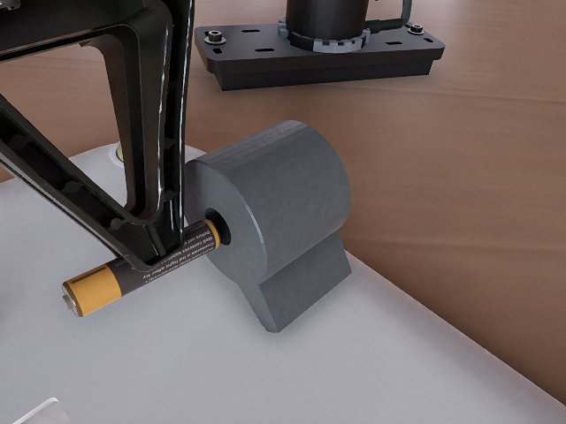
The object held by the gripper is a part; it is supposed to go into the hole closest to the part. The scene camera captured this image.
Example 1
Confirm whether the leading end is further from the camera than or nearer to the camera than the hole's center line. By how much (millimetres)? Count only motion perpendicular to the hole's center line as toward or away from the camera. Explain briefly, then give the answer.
Leading end at (212, 232), hole at (217, 226)
Gap along the axis ≈ 1.1 mm
Pushed straight in, it lands at (215, 230)
Its miss has a component of 4.6 px further from the camera
Scale that way ≈ 1.34 px/mm
Offset = 4.6 / 1.34 = 3.4 mm
=> 3.4 mm further
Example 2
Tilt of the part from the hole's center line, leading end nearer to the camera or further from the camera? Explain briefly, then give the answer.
If it were straight, the part would be seen about 66° from end-on
It's seen about 64° from end-on
Its rear end leans 66 - 64 = 2° nearer to the camera, so its leading end points further from the camera
=> further
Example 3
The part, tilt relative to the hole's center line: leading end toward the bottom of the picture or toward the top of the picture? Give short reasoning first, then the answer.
Leading end at (212, 232)
30 mm back along its center line: (121, 276)
If it were straight, that would be at (123, 282)
The difference has a component of 6.5 px toward the top of the picture
At about 3.65 px/mm, that's 6.5 / 3.65 = 1.8 mm
Its rear end leans asin(1.8 / 30) = 3° that way, so its leading end points toward the bottom of the picture
=> down
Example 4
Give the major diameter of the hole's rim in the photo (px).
42
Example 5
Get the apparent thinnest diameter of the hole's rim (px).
18
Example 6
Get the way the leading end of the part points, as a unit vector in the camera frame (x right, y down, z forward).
[0.72, -0.37, 0.58]
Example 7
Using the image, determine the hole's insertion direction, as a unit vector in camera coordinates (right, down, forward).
[0.71, -0.43, 0.55]
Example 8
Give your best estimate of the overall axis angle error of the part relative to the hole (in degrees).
4
